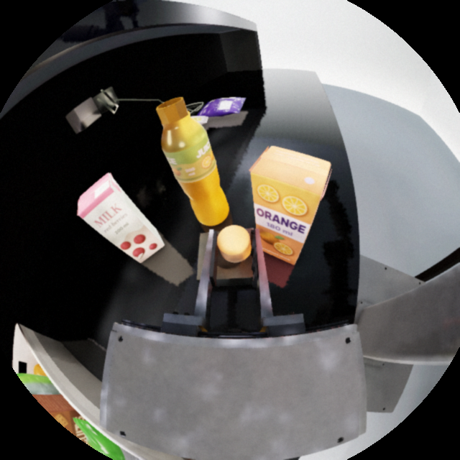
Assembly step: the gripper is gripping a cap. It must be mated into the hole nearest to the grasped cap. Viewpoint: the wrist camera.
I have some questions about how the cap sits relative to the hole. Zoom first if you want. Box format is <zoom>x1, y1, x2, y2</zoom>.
<zoom>190, 200, 290, 300</zoom>
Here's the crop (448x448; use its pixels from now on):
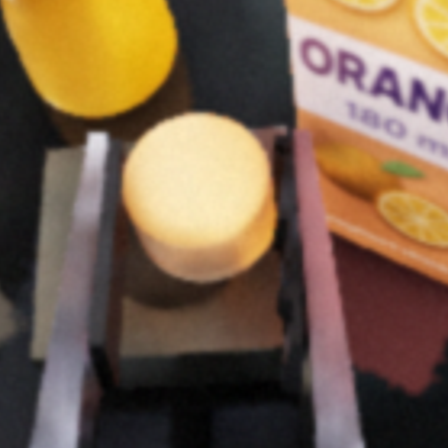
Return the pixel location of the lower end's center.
[206, 214]
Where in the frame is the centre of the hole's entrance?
[171, 241]
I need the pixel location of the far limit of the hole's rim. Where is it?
[150, 182]
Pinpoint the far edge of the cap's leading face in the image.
[183, 155]
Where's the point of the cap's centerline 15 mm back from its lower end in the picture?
[197, 185]
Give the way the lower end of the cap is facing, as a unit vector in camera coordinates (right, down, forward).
[0.16, 0.47, 0.87]
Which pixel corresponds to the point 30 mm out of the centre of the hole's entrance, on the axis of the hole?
[145, 180]
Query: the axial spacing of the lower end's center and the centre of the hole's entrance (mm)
12.5 mm
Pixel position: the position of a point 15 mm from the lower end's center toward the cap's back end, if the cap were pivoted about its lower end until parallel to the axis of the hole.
[195, 181]
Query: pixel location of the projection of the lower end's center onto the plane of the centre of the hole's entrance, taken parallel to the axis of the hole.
[214, 237]
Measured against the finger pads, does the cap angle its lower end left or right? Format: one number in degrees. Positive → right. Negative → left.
6
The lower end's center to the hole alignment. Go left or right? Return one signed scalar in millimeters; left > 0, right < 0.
9.5
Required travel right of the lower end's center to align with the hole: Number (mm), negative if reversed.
-9.5
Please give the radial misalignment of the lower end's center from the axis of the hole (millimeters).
9.9 mm
